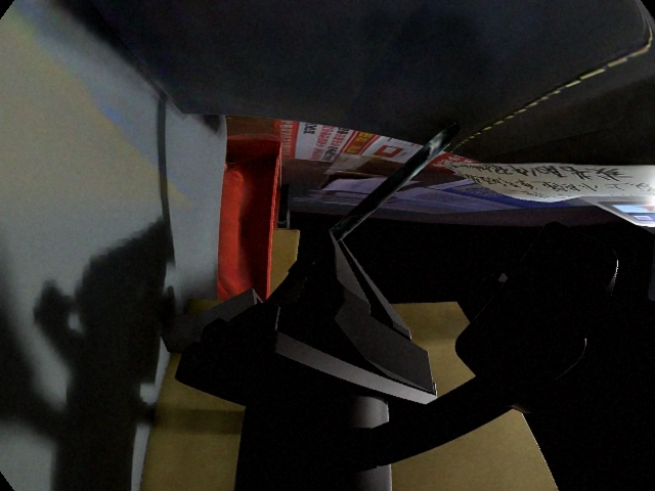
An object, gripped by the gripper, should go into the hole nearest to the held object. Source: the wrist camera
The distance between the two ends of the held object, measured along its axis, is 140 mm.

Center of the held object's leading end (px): (290, 274)
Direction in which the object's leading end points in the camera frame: [-0.71, 0.62, 0.32]
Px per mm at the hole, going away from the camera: 0.4
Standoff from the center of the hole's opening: 25.5 mm
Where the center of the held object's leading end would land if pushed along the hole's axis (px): (256, 291)
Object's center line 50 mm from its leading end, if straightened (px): (357, 240)

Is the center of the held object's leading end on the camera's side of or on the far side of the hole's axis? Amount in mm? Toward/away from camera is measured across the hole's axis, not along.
Unclear from this view: probably between 5.0 mm to the far side and 17.0 mm to the far side. I'd look again from closer, or from another side.

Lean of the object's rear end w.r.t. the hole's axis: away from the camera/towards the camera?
Towards

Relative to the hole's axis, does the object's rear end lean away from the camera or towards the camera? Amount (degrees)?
Towards, 24 deg
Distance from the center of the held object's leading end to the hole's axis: 12.0 mm
